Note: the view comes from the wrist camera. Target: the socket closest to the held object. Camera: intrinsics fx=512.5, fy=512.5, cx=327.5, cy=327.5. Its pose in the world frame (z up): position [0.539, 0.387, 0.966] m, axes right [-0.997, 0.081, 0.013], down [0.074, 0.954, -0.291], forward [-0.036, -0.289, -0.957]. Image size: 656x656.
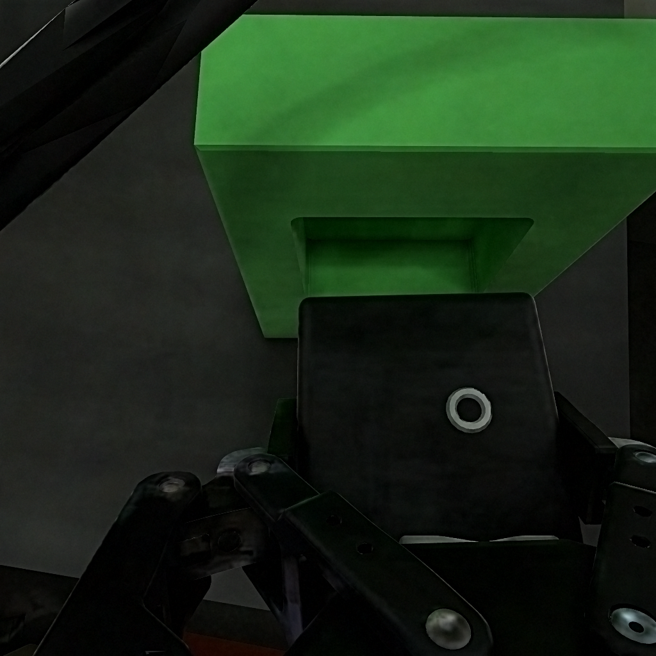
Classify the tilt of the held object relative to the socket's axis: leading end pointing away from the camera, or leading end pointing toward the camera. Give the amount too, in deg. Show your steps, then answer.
If it were straight, the held object would be seen about 74° from end-on
It's seen about 67° from end-on
Its rear end leans 74 - 67 = 7° toward the camera, so its leading end points away from the camera
So: away, 7°

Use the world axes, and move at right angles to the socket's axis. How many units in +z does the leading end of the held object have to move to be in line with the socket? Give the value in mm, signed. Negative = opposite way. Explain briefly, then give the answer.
Move right ≈ -0.6 mm, along [-0.98, 0.07, 0.17]
Move away from the camera ≈ -9.5 mm, along [-0.17, 0.01, -0.99]
z: -0.6 × 0.17 + -9.5 × -0.99 = 9.3 mm
So: 9.3

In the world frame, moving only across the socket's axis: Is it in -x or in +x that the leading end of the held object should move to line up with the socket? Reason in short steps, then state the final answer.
Move right ≈ -0.6 mm, along [-0.98, 0.07, 0.17]
Move away from the camera ≈ -9.5 mm, along [-0.17, 0.01, -0.99]
x: -0.6 × -0.98 + -9.5 × -0.17 = 2.2 mm
So: +x

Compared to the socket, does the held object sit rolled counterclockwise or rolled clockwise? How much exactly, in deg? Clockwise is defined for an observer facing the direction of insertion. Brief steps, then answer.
Across its leading end, its midline runs from (306, 338) to (506, 333)
Matched to the socket, that would run from (306, 337) to (505, 334)
So it's rolled about 1° counterclockwise
So: counterclockwise, 1°

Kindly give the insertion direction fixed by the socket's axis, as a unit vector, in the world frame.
[-0.07, -1.00, 0.00]

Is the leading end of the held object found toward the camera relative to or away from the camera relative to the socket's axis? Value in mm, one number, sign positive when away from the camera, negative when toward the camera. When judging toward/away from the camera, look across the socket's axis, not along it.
9.5

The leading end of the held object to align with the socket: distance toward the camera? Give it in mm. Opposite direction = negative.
9.5

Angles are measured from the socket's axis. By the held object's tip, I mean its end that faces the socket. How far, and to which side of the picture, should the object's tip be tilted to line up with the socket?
2° to the right

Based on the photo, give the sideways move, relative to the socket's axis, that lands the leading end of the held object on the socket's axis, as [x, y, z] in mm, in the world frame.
[2.2, -0.2, 9.2]
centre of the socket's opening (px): (401, 266)
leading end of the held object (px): (406, 336)
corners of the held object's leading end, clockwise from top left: (301, 293), (541, 288), (480, 366), (309, 370)
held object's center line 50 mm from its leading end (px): (419, 474)
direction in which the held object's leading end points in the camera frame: [-0.02, -0.91, 0.42]
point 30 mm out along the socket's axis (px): (405, 345)
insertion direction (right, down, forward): [-0.01, -0.96, 0.29]
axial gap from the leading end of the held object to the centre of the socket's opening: 24.2 mm
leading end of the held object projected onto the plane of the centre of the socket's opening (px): (403, 276)
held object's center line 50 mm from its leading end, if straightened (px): (413, 476)
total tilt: 8°
